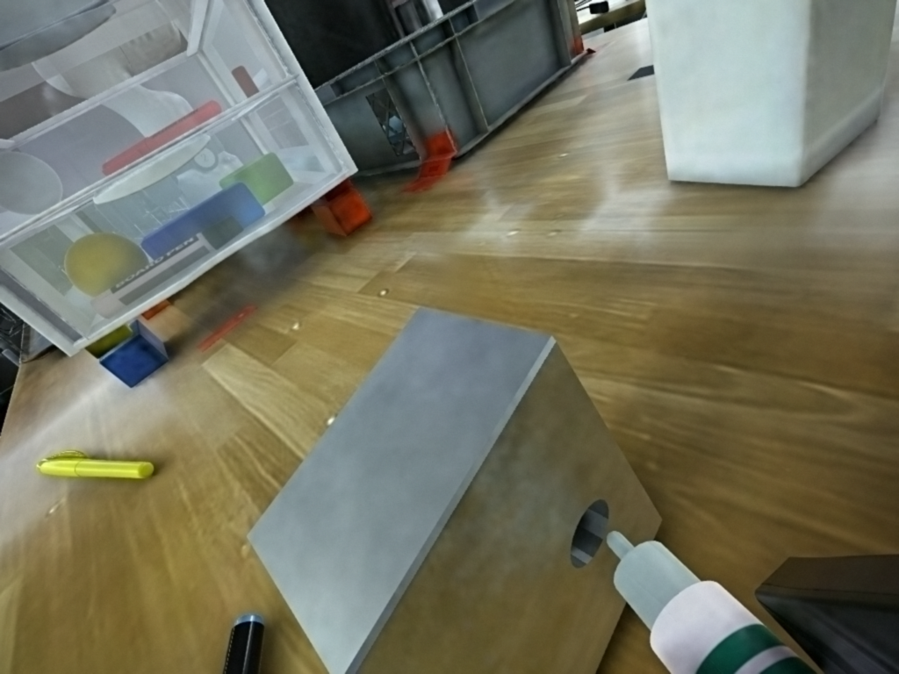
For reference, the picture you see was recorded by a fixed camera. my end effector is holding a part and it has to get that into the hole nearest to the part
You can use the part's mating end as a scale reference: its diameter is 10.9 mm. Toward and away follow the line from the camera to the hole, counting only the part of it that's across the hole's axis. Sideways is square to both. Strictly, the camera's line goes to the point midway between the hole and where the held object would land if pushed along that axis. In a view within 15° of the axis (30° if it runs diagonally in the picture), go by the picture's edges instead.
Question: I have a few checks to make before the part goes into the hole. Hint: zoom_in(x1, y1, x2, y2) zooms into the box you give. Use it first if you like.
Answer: zoom_in(490, 374, 790, 674)
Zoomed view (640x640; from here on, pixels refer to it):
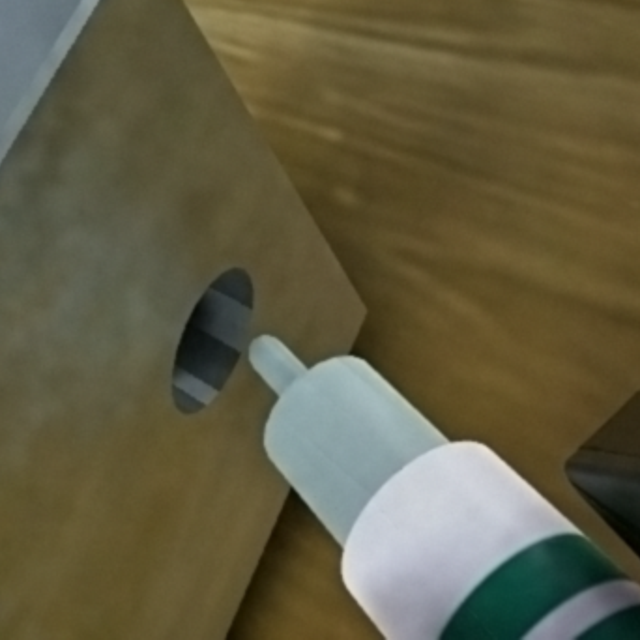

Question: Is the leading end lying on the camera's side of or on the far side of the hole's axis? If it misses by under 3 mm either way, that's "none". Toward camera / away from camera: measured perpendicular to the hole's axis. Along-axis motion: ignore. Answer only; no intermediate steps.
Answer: none

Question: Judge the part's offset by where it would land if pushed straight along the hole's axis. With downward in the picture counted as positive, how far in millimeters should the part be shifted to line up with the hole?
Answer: +1.6 mm

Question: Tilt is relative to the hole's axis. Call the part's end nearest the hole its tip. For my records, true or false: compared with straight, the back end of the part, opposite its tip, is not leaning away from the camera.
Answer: True

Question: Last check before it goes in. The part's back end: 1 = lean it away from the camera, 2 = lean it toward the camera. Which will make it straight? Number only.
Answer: 1

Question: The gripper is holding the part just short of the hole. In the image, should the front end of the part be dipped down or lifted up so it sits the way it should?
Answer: down

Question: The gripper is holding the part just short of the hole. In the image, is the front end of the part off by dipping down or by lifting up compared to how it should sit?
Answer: up
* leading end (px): (255, 342)
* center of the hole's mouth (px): (214, 340)
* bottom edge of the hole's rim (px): (183, 414)
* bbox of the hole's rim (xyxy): [171, 267, 253, 414]
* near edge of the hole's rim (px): (185, 324)
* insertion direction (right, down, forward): [-0.66, -0.18, 0.73]
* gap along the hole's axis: 0.28 cm
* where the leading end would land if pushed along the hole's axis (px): (226, 326)
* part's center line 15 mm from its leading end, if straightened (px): (439, 444)
